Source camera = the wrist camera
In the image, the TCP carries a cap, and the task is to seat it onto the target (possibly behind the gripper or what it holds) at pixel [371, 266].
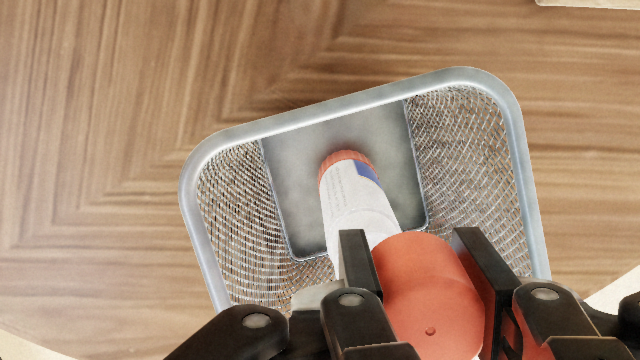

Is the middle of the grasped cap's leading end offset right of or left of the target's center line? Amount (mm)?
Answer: 9.4 mm right

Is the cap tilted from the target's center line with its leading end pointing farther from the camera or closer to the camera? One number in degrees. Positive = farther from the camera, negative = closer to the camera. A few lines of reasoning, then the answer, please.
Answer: If it were straight, the cap would be seen about 27° from end-on
It's seen about 29° from end-on
Its rear end leans 29 - 27 = 2° farther from the camera, so its leading end points closer to the camera
=> -2

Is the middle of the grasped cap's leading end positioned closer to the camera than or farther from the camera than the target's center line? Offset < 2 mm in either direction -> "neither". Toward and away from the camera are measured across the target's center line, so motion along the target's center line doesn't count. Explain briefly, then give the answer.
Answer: Leading end at (410, 278), target at (371, 266)
Gap along the axis ≈ 30.3 mm
Pushed straight on, it lands at (392, 235)
Its miss has a component of 23.1 px closer to the camera
Scale that way ≈ 2.99 px/mm
Offset = 23.1 / 2.99 = 7.7 mm
=> Closer

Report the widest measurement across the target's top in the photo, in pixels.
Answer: 74

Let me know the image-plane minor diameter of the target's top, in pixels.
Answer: 67

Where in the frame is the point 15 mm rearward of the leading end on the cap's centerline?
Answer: (421, 307)

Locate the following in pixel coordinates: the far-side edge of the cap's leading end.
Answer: (424, 320)

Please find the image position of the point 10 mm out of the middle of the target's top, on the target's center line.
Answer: (375, 281)

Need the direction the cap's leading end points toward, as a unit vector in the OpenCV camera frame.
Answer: [-0.04, -0.31, 0.95]

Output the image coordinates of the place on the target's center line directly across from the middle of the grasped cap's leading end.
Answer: (385, 314)
